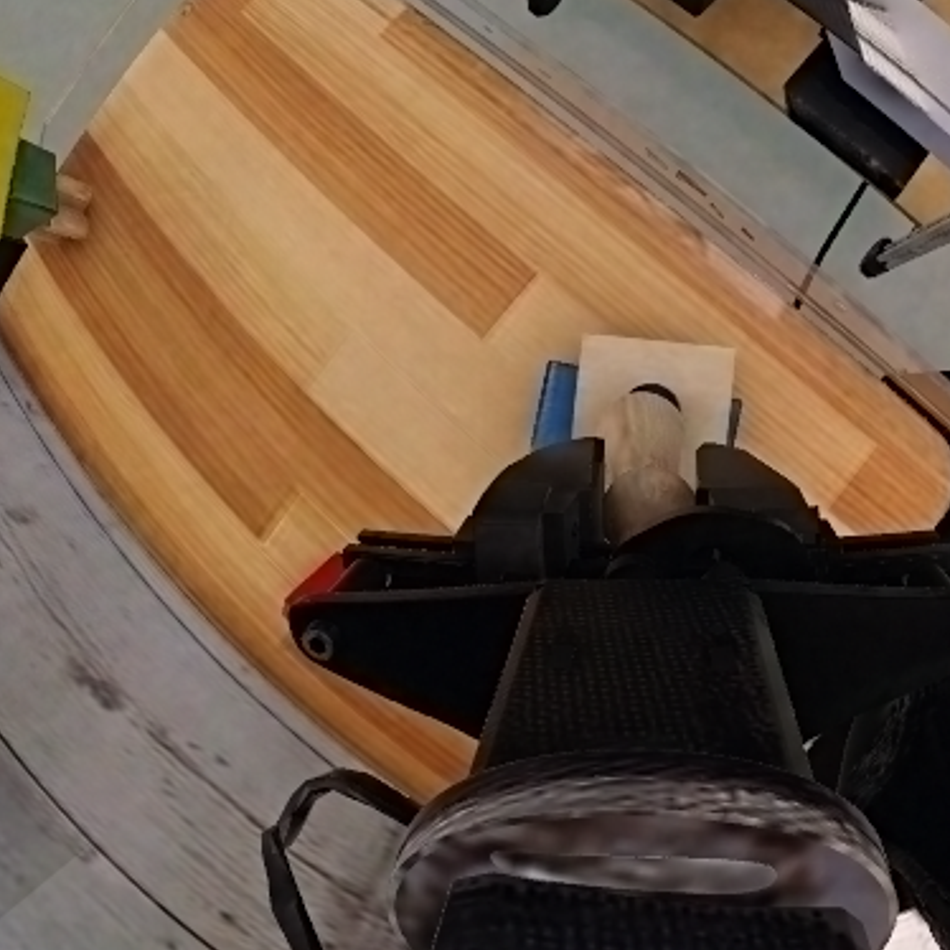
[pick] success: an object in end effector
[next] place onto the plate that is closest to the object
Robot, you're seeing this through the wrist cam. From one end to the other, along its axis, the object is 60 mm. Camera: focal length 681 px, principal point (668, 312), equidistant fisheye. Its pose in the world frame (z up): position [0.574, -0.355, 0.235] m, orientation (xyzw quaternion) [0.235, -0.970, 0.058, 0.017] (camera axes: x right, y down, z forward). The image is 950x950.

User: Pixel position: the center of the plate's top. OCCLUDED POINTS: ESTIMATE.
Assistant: (652, 414)
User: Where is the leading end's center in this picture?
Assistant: (641, 433)
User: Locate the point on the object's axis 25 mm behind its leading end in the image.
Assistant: (644, 468)
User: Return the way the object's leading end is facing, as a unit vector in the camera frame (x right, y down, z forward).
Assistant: [-0.07, -0.16, 0.99]
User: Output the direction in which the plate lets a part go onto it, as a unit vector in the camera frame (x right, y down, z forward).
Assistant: [-0.06, 0.10, 0.99]
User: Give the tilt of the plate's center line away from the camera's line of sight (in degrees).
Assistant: 3
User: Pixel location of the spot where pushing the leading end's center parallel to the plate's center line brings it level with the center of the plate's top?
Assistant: (640, 430)
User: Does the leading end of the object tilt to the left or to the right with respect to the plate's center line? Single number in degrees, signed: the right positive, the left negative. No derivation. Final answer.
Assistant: -1
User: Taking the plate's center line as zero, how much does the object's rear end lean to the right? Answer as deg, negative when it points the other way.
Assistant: +1
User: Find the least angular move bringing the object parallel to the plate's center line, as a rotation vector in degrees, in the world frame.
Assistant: [13, 8, 0]
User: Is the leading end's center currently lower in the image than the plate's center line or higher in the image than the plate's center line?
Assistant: Lower
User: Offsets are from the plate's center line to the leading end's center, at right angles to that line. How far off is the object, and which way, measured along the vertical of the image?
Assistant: 5 mm toward the bottom
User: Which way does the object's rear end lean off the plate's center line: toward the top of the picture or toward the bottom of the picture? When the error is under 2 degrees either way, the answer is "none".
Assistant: Down
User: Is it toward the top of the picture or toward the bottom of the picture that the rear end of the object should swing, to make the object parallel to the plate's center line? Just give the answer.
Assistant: Up
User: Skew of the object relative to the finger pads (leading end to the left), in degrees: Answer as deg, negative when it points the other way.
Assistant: +3
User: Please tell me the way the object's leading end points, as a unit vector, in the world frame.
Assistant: [0.13, -0.22, -0.97]
